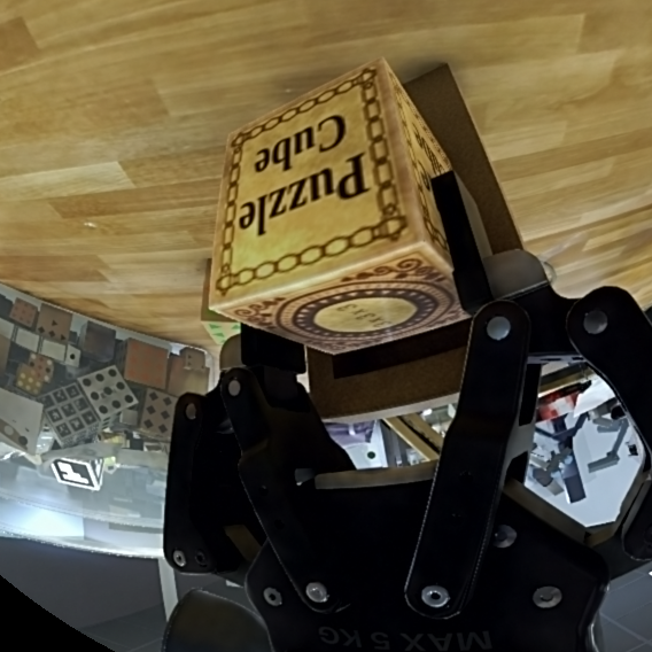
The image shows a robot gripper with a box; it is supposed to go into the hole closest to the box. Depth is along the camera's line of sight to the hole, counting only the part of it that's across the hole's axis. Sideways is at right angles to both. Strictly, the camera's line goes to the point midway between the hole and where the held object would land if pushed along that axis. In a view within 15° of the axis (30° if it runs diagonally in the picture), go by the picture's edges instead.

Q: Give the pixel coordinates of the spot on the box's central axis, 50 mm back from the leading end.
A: (314, 189)
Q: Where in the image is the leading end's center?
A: (394, 256)
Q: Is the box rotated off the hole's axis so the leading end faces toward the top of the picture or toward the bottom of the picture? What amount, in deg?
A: 0°
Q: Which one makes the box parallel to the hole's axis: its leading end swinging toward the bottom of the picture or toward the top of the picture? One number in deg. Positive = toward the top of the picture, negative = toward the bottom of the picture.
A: 0
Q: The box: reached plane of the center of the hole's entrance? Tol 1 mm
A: No
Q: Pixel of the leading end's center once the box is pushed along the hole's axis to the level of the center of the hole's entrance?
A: (407, 266)
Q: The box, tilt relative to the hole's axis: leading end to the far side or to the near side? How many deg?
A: Far side, 1°
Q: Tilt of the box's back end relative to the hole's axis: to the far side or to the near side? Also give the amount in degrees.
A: Near side, 1°
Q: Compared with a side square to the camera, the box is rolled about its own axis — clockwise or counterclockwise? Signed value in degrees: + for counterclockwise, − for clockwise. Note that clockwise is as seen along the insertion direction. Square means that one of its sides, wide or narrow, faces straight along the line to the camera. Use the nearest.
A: -36
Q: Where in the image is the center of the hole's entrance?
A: (394, 282)
